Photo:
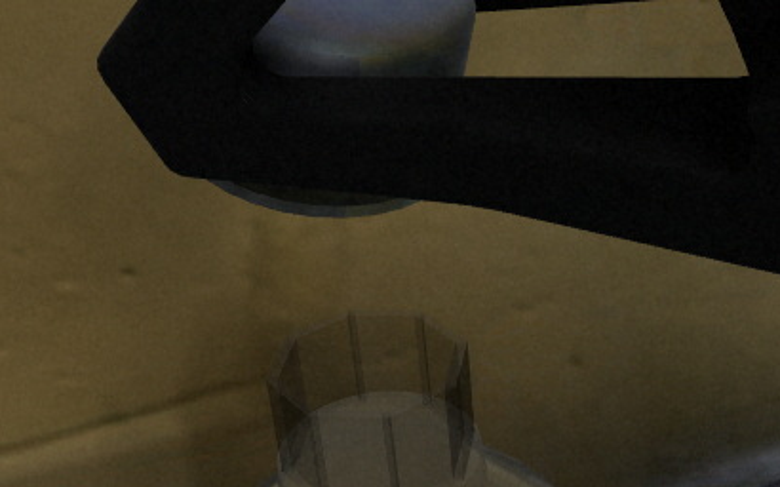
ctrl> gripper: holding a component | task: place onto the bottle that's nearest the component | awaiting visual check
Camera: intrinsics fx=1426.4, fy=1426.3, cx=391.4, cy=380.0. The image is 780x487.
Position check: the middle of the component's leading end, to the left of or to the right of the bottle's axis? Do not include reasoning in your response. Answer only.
left
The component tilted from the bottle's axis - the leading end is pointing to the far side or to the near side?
far side
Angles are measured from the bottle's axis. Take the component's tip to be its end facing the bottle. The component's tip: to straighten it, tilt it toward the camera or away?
Toward, by 11.4°.
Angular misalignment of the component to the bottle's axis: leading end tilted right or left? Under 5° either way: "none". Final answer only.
left
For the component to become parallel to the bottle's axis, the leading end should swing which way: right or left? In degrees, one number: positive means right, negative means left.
11.7
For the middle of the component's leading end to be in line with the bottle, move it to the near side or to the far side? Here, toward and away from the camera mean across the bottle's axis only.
far side
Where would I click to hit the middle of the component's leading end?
x=318, y=124
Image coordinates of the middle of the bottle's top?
x=367, y=360
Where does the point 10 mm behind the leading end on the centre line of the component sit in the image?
x=326, y=45
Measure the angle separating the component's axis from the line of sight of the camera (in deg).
55.3°
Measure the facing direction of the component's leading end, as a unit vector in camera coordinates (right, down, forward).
[-0.13, 0.70, 0.70]
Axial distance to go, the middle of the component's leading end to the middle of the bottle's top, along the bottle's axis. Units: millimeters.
33.6 mm
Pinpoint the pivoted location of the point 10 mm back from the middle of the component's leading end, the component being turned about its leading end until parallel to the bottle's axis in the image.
x=306, y=37
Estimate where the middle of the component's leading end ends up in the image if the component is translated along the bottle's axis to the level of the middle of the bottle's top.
x=352, y=375
